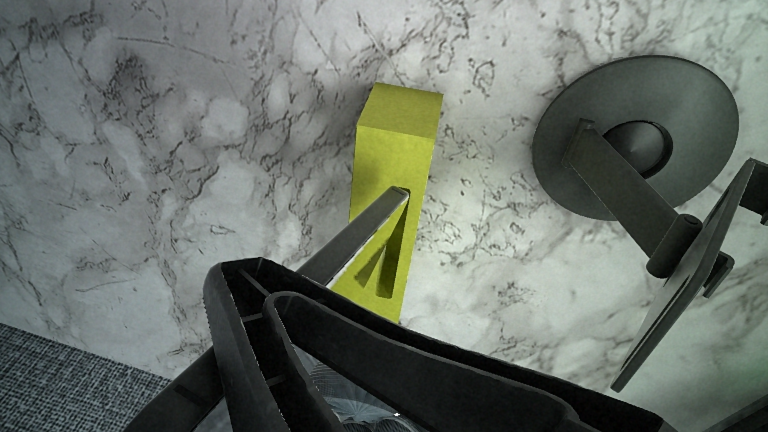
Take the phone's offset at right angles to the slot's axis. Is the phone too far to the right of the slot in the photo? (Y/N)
N
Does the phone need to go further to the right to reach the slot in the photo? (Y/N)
Y
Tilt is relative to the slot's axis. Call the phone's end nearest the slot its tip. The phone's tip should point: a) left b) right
a
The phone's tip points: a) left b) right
b
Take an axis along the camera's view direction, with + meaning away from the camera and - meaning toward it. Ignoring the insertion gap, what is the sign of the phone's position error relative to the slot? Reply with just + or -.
-
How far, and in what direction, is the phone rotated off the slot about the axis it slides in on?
14 degrees clockwise
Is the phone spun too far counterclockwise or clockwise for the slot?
Clockwise
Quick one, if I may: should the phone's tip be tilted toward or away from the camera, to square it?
Toward
